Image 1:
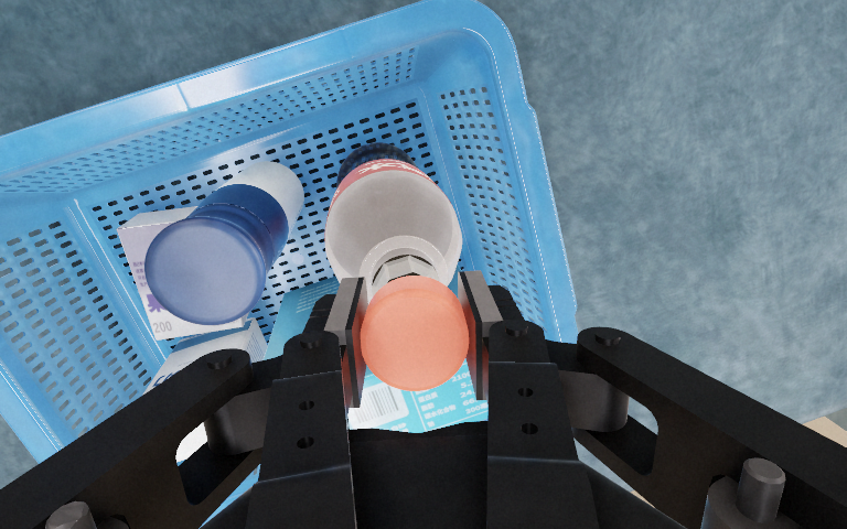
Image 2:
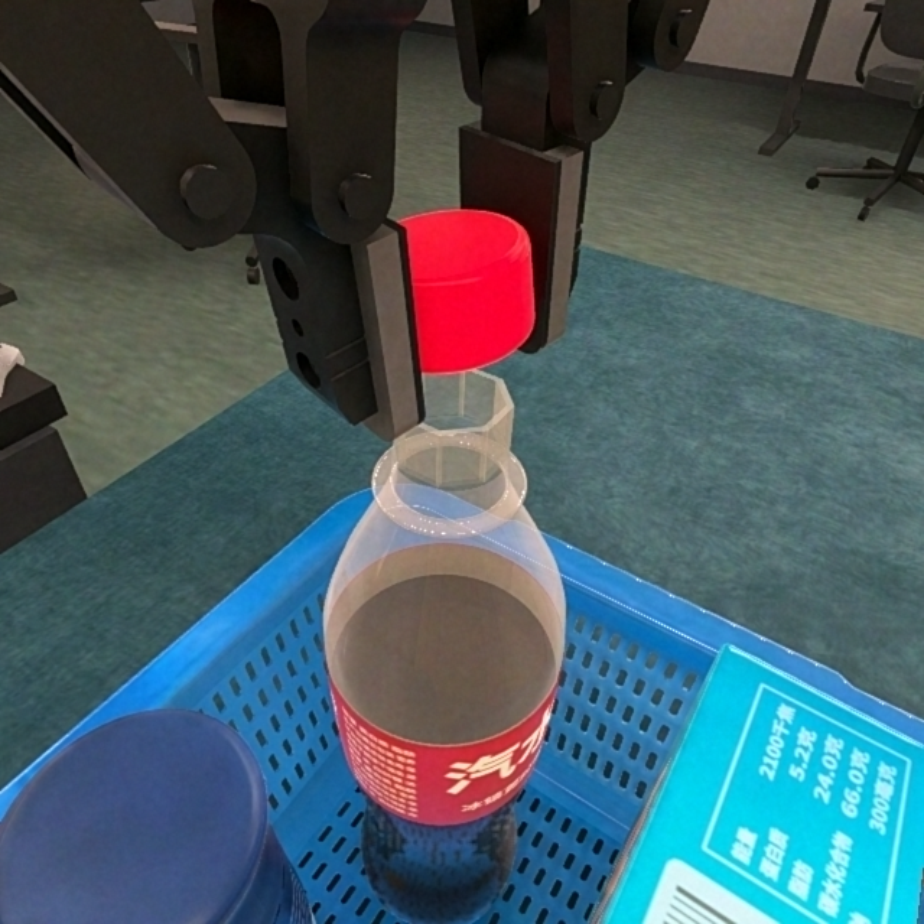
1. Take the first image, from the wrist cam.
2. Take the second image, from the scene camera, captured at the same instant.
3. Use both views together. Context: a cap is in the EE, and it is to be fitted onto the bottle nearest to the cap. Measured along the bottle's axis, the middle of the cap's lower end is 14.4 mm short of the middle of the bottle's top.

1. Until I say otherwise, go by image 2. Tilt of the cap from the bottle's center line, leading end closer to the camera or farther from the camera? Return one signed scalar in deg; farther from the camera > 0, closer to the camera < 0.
0
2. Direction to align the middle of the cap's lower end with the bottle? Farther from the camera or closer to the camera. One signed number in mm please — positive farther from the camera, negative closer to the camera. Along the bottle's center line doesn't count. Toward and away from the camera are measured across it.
-0.1
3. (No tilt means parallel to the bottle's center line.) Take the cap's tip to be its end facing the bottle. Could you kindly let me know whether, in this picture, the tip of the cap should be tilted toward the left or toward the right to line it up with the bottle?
The tip should be tilted toward the left.
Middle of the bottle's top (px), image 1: [410, 302]
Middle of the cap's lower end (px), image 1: [414, 321]
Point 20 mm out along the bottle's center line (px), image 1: [417, 330]
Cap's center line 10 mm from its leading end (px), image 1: [414, 334]
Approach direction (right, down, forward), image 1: [-0.13, -0.33, 0.94]
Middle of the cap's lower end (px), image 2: [452, 331]
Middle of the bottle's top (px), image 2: [452, 397]
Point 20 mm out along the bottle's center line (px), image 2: [454, 303]
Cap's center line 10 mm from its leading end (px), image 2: [444, 279]
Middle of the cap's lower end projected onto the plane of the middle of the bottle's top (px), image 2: [450, 397]
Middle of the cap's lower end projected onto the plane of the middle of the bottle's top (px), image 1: [409, 302]
